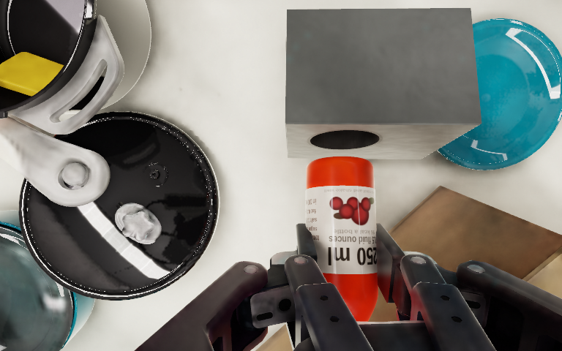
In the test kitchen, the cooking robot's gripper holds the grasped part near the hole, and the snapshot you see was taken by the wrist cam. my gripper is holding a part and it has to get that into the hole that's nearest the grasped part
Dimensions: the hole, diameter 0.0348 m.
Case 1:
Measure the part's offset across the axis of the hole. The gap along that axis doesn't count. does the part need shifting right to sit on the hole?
yes

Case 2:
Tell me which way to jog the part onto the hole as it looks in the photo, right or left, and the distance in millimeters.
Right, 2.6 millimeters
